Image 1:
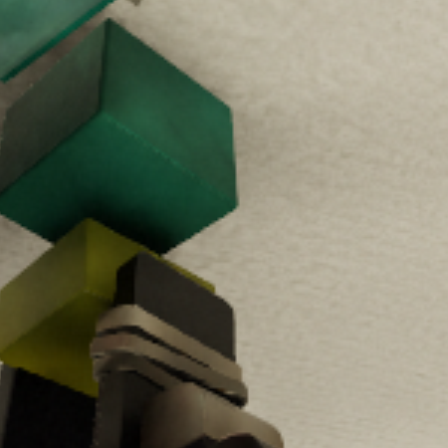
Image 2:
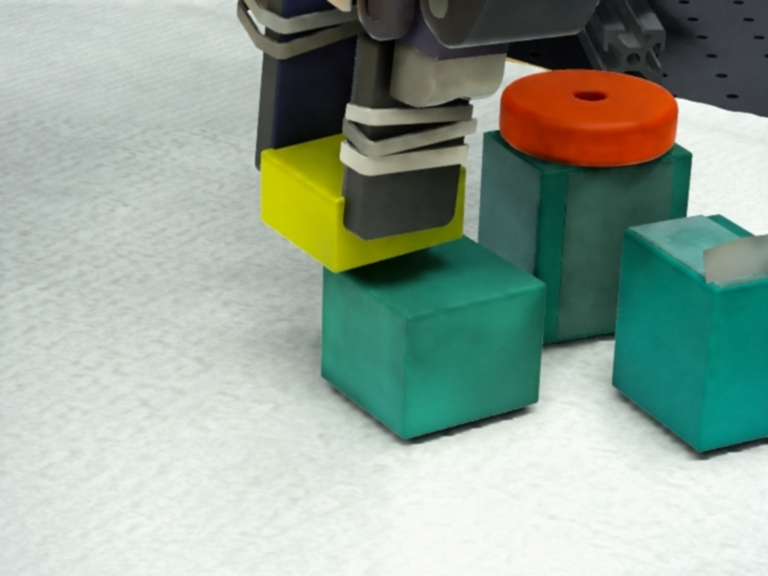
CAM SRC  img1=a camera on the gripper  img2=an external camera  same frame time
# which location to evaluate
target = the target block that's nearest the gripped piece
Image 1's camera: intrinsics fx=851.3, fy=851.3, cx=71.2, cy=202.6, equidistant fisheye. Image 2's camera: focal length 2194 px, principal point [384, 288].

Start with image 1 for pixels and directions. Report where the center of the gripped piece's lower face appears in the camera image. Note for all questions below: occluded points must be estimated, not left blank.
[106, 287]
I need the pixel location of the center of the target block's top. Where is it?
[111, 208]
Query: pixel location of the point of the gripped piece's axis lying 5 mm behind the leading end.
[106, 309]
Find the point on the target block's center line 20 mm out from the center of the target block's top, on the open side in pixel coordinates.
[104, 304]
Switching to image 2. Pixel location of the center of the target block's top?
[433, 270]
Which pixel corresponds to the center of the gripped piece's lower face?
[361, 230]
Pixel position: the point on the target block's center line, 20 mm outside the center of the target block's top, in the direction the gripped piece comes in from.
[438, 171]
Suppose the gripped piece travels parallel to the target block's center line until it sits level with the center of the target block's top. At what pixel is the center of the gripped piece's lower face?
[360, 258]
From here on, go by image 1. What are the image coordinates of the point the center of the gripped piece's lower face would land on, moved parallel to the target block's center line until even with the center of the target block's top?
[108, 261]
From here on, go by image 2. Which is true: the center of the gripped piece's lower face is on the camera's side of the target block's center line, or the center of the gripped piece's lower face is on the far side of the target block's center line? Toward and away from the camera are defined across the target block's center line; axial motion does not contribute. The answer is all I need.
Far side
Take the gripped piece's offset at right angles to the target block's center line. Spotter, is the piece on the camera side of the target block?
No
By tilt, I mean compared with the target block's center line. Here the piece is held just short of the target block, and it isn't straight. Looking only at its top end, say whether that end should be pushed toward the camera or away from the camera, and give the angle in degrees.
Away from the camera, 3°
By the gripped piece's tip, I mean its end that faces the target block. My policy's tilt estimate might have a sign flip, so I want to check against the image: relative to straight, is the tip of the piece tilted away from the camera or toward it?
The tip is tilted away from the camera.
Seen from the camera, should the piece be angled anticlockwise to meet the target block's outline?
No
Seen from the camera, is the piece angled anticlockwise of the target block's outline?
Yes
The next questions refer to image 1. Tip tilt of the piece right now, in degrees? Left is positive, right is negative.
+3°
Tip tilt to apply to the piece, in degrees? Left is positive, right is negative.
-3°
